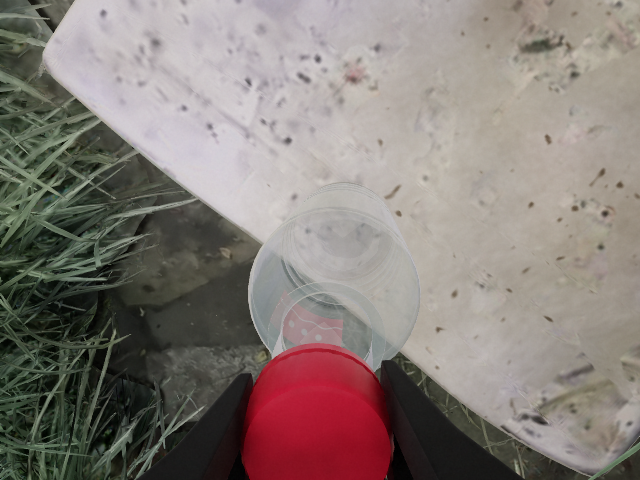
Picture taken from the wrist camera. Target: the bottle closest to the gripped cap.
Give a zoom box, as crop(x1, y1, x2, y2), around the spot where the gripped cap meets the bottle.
crop(180, 210, 450, 480)
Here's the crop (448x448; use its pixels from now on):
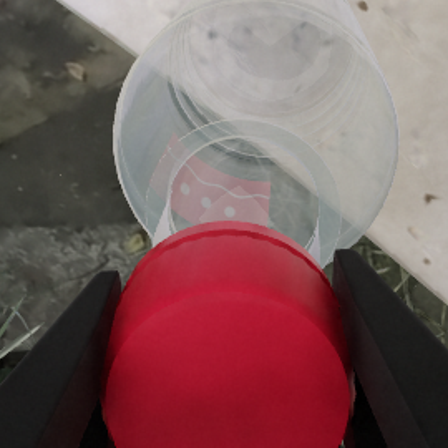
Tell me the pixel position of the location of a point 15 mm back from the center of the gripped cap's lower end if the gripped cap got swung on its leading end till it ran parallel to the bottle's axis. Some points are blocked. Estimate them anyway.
(217, 390)
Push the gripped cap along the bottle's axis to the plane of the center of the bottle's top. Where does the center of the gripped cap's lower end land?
(231, 305)
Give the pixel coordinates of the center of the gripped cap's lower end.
(228, 324)
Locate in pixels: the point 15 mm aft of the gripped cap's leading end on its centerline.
(227, 390)
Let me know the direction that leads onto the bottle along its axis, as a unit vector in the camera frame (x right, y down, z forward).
[0.08, -0.20, 0.98]
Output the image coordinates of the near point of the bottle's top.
(247, 179)
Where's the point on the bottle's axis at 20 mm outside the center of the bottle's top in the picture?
(222, 335)
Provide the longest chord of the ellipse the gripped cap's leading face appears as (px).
222 px
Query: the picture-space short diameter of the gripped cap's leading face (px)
202 px
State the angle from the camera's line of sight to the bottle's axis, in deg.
27°
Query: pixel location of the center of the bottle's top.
(235, 259)
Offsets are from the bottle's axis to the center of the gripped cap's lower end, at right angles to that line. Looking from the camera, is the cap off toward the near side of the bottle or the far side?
Far side
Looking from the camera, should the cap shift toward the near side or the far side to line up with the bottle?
Near side
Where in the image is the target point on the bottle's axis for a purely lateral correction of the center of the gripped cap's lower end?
(232, 275)
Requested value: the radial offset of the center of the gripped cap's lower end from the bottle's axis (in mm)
7.6 mm
